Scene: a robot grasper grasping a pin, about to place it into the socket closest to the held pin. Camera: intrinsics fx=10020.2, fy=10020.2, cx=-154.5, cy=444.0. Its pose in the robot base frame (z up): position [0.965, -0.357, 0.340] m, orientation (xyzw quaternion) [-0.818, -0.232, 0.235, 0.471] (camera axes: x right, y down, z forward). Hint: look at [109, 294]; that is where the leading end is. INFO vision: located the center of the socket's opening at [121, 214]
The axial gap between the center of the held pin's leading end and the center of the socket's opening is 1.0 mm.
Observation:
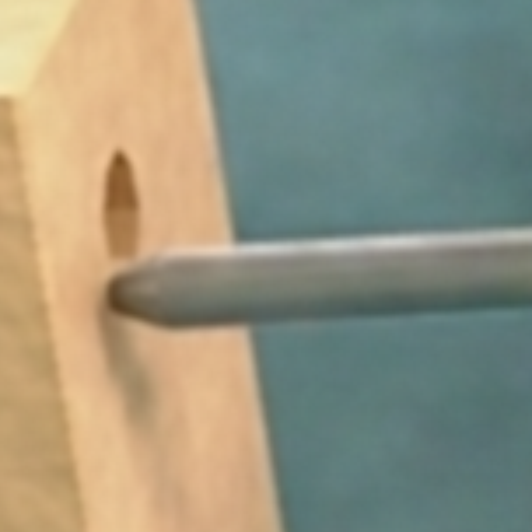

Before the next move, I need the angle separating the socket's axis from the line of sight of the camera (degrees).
73
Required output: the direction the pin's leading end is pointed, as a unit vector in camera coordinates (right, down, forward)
[-0.96, 0.05, 0.26]
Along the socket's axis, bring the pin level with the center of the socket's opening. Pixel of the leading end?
[95, 294]
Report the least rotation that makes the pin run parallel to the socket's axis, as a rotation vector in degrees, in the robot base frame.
[0, 0, -3]
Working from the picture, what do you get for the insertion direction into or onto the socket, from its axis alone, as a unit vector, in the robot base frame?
[-0.93, -0.38, 0.00]
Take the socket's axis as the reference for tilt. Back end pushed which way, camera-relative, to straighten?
Toward the camera.
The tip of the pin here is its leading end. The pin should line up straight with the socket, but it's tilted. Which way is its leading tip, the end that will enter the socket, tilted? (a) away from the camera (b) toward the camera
b
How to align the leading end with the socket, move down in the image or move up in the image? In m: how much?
0.0053 m up
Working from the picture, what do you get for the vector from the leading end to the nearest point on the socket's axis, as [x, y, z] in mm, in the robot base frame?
[-3.1, 7.7, 1.7]
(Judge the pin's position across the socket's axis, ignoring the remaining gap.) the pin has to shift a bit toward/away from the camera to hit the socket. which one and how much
away, 6.6 mm
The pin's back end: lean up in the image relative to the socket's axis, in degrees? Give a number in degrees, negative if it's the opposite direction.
1
